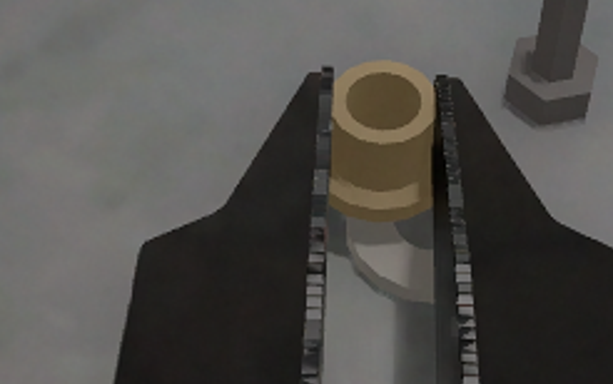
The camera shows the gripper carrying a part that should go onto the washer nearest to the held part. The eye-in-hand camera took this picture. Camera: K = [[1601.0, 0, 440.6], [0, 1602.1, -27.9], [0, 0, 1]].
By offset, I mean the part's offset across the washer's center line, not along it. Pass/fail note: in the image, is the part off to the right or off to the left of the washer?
Off to the left
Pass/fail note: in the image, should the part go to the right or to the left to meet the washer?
To the right
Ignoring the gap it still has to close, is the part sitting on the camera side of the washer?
No
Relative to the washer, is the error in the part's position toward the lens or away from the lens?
Away from the lens
